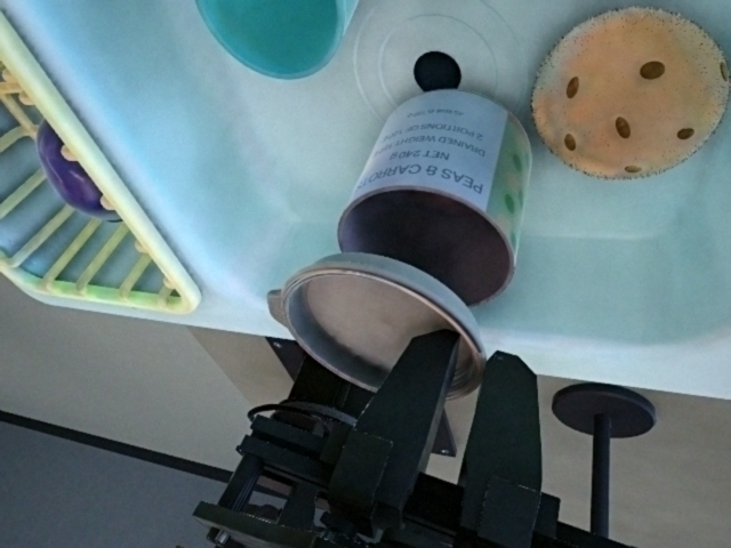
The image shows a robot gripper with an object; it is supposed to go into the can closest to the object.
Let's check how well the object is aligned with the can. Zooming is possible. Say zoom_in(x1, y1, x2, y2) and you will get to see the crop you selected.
zoom_in(240, 130, 590, 480)
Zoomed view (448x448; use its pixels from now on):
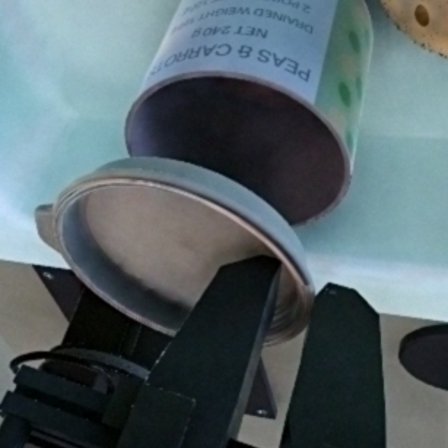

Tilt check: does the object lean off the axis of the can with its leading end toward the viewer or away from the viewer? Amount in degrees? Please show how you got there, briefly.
If it were straight, the object would be seen about 58° from end-on
It's seen about 57° from end-on
Its tail end leans 58 - 57 = 1° toward the viewer, so its leading end points away from the viewer
Answer: 1° away

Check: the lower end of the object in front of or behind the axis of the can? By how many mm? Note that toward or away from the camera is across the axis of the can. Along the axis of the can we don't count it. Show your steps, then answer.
Leading end at (187, 243), can at (232, 161)
Gap along the axis ≈ 31.4 mm
Pushed straight in, it lands at (219, 149)
Its miss has a component of 7.1 px toward the viewer
Scale that way ≈ 2.39 px/mm
Offset = 7.1 / 2.39 = 3.0 mm
Answer: 3.0 mm in front

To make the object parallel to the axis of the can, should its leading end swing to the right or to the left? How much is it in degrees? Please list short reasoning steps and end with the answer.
Leading end at (187, 243)
10 mm back along its center line: (173, 276)
If it were straight, that would be at (176, 277)
The difference has a component of 3.2 px to the left
At about 4.29 px/mm, that's 3.2 / 4.29 = 0.7 mm
Its tail end leans asin(0.7 / 10) = 4° that way, so its leading end points to the right
Answer: 4° left

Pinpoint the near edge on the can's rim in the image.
(259, 83)

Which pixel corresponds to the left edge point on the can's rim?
(129, 128)

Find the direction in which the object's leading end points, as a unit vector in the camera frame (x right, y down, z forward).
[0.36, -0.72, 0.59]

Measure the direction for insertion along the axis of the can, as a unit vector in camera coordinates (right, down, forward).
[0.29, -0.75, 0.59]
